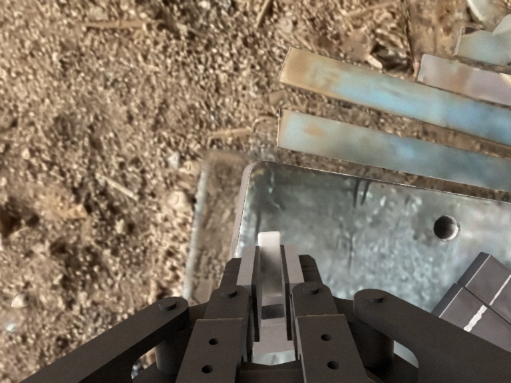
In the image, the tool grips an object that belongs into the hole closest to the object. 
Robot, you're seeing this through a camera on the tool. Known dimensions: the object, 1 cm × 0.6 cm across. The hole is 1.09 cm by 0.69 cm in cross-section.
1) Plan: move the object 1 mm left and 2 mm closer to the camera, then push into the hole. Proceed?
Not yet. Tilt the object's rear end 27° closer to the camera, pivoting on its leading end. Then make that move, and slide it straight in.
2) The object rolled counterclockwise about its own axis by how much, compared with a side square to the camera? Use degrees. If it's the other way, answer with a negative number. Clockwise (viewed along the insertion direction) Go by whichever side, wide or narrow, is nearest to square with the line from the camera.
4
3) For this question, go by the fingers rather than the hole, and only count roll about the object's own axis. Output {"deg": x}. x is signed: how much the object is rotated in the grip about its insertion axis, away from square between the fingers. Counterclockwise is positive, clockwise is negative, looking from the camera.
{"deg": 5}
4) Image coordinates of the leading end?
(273, 295)
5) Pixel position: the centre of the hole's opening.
(272, 311)
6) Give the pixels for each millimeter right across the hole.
2.3
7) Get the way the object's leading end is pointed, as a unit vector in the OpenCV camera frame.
[0.06, 0.99, 0.10]
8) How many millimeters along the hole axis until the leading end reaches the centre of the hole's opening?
8 mm
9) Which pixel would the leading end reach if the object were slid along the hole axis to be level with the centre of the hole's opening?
(273, 307)
